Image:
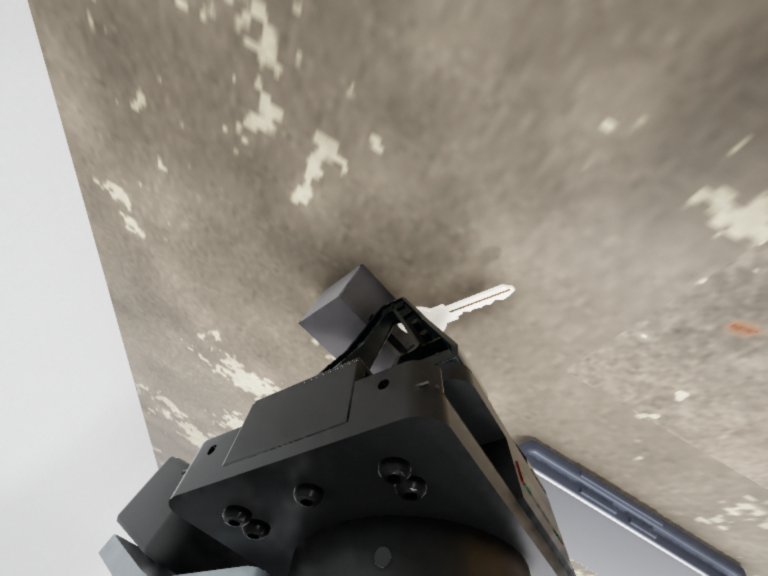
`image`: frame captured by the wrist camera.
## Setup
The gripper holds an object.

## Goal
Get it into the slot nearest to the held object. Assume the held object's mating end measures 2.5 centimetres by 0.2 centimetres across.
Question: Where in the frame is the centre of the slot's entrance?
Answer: (388, 335)
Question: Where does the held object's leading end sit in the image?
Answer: (402, 329)
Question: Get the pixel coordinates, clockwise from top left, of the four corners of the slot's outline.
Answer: (371, 313), (407, 350), (404, 358), (367, 320)
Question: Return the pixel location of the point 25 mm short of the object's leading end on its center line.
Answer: (441, 314)
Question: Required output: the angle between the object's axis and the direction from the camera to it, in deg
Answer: 51
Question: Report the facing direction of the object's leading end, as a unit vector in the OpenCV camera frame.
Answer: [-0.69, 0.36, 0.63]
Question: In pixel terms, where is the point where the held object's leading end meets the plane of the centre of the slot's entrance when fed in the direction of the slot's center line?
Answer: (396, 332)
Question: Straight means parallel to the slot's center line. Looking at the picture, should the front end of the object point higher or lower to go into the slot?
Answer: lower
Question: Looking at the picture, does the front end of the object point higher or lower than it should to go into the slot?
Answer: higher
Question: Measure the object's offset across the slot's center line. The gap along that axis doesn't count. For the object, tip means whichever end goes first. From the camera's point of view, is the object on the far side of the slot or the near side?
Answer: The far side
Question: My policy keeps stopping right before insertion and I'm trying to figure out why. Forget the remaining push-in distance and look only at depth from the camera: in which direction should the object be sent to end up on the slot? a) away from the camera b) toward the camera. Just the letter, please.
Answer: b
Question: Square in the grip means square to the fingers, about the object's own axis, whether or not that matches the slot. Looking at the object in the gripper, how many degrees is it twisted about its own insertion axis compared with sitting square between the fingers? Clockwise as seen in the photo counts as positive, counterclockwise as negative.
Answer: -15°
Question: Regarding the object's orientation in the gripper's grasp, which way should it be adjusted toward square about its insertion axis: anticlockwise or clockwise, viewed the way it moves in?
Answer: Clockwise
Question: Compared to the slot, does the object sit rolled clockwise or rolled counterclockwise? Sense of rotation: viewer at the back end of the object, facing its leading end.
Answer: Counterclockwise
